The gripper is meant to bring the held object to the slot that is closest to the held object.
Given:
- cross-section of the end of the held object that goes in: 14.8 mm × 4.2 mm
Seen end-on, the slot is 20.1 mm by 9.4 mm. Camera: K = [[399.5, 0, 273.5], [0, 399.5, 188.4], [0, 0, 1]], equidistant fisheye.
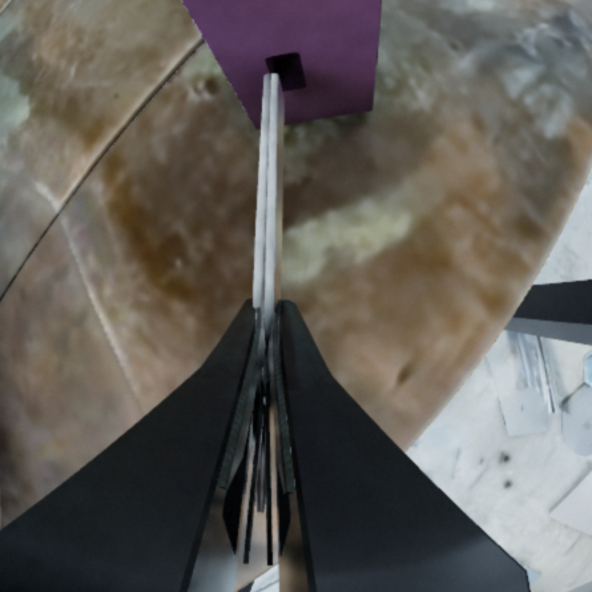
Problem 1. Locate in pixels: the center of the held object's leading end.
(274, 85)

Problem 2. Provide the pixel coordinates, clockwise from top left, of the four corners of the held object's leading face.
(263, 72), (278, 71), (284, 97), (271, 98)

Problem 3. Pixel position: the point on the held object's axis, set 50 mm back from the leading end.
(268, 265)

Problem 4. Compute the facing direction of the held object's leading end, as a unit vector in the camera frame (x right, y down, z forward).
[0.03, -0.96, 0.26]

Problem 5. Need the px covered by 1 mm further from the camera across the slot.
1.8

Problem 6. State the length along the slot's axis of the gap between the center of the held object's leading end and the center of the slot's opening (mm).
4 mm

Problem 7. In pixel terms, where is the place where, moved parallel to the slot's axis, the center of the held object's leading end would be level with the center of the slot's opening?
(273, 75)

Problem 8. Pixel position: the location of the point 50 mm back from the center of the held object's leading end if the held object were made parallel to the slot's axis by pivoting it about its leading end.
(296, 264)

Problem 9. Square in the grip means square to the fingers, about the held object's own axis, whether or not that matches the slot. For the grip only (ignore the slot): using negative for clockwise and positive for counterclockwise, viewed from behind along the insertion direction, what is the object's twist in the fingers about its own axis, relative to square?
8°

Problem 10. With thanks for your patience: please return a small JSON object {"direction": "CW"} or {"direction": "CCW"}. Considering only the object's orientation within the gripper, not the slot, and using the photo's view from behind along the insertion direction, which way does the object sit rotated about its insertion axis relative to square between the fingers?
{"direction": "CCW"}

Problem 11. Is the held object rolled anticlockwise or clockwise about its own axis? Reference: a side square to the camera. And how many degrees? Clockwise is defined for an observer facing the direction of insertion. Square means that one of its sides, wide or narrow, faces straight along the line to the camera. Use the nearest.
anticlockwise, 9°

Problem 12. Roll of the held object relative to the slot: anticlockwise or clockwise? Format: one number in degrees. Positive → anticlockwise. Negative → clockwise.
-3

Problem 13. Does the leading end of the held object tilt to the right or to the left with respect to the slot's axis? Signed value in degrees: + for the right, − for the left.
+8

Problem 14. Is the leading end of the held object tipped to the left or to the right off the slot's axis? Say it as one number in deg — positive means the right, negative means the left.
+8
